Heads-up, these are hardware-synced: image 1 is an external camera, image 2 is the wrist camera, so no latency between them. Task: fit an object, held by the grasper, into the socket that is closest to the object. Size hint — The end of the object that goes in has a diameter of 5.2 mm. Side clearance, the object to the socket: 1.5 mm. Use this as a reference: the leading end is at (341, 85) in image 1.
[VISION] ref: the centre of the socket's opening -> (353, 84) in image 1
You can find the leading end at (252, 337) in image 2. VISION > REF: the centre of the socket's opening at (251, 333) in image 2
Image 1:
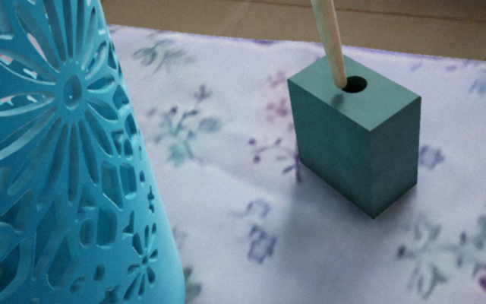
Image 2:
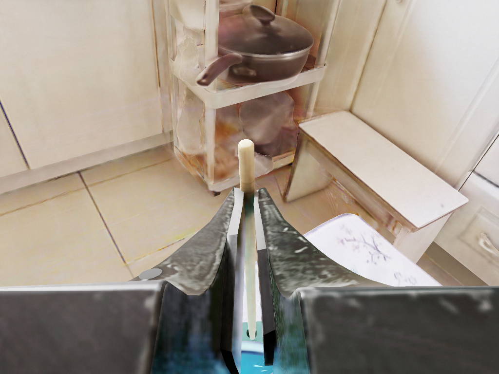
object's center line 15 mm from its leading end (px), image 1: (331, 44)
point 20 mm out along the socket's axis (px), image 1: (350, 28)
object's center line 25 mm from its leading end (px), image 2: (251, 325)
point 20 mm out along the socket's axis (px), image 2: (254, 321)
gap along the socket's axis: 2.1 mm
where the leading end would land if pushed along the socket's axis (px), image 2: (252, 339)
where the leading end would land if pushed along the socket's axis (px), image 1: (341, 91)
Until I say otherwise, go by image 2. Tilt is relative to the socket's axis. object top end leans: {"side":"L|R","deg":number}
{"side":"L","deg":5.0}
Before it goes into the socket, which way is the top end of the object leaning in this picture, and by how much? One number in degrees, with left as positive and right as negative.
5.0°
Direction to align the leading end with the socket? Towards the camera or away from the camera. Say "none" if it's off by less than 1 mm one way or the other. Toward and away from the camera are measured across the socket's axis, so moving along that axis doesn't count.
away
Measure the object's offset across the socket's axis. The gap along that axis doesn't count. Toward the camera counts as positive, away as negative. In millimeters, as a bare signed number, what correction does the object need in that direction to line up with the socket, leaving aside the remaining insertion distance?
-4.4
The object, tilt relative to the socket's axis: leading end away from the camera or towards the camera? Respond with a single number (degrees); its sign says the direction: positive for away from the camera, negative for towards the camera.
5.4
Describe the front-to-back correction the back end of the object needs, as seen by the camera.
Leaning away from the camera
